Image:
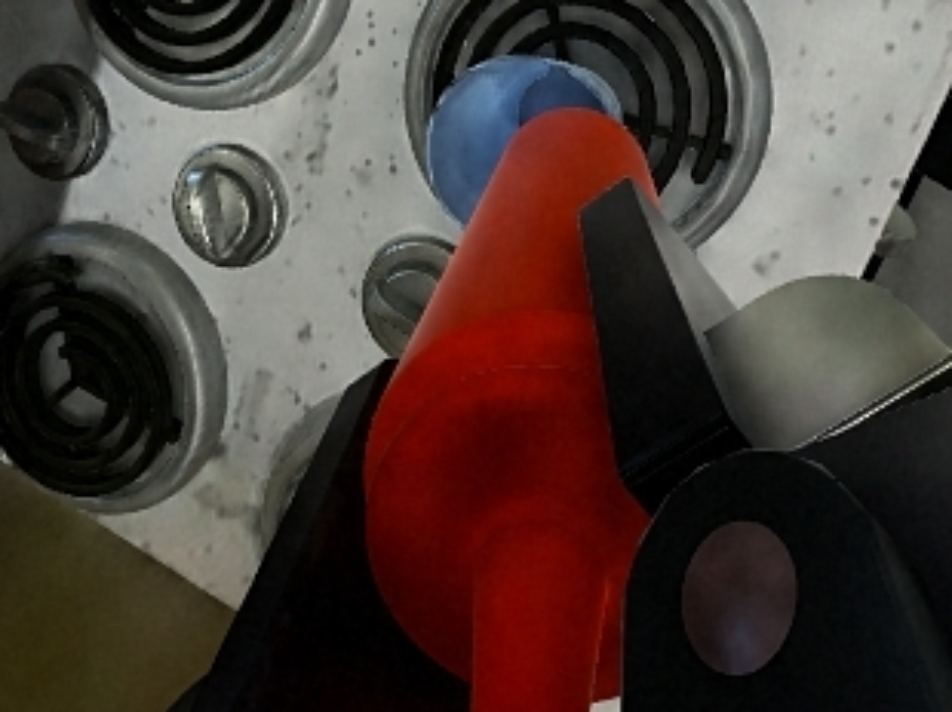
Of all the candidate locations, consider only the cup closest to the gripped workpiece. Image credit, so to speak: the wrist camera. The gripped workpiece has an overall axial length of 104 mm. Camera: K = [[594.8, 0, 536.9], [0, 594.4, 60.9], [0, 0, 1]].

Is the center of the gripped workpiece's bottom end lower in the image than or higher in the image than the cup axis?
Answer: lower
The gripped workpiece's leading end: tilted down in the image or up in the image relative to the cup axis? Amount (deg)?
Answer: up, 5°
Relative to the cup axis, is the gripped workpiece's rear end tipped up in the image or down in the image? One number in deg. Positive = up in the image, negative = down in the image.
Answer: -5
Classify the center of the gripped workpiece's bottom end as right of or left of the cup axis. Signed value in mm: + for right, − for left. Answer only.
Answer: 14
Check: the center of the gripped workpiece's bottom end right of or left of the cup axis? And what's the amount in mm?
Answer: right, 14 mm
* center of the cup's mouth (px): [520, 155]
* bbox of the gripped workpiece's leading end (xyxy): [500, 106, 648, 247]
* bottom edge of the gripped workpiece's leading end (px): [573, 247]
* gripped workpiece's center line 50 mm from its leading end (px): [563, 299]
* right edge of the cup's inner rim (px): [618, 159]
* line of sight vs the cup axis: 19°
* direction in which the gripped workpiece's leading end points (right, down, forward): [0.09, -0.15, 0.98]
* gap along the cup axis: 5 mm
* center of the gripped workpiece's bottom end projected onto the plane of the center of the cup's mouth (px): [577, 172]
